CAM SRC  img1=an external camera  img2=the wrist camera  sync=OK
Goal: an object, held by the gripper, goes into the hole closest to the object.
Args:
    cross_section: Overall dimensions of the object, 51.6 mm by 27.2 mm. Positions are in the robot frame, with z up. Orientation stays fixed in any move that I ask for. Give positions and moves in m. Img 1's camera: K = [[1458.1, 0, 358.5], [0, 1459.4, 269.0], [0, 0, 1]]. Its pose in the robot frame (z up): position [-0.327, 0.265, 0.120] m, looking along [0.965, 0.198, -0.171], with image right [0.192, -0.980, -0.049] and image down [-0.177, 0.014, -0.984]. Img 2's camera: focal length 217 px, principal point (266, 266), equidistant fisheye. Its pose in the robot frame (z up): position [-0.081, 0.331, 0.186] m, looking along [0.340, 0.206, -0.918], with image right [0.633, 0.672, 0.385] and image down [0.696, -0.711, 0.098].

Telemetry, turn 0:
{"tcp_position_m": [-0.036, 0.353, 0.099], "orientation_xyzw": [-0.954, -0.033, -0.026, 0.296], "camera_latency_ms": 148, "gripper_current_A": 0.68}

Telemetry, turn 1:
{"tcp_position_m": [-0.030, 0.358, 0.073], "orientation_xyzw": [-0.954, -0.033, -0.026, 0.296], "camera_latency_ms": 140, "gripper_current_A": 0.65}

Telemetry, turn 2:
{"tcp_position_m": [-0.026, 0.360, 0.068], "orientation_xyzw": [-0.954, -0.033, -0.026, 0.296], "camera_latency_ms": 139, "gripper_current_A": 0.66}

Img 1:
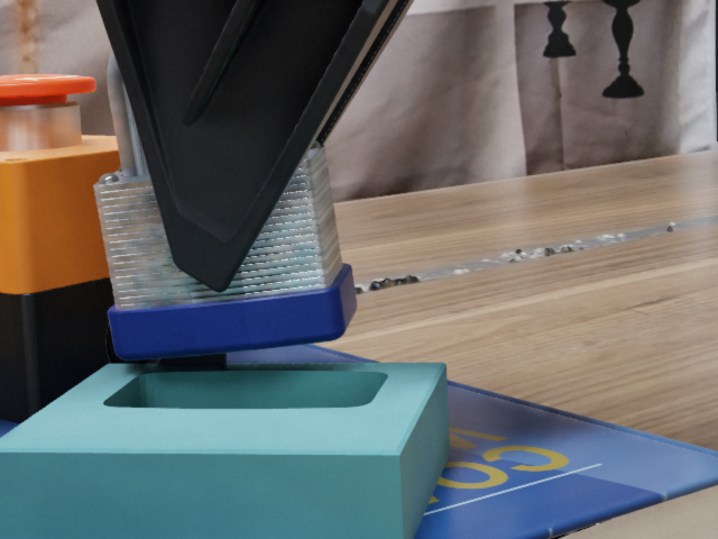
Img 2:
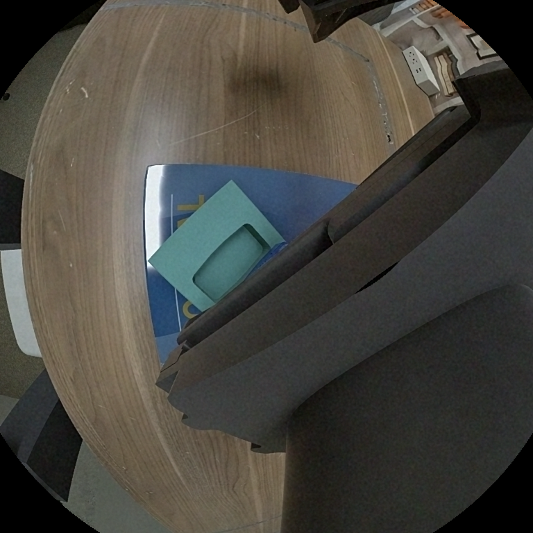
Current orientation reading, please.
[-0.954, -0.033, -0.026, 0.296]

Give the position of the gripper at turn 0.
[-0.036, 0.353, 0.099]

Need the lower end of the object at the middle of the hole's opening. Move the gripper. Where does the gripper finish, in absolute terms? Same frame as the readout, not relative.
[-0.050, 0.352, 0.063]

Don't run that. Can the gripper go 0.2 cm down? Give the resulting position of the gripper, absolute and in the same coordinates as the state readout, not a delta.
[-0.026, 0.360, 0.066]
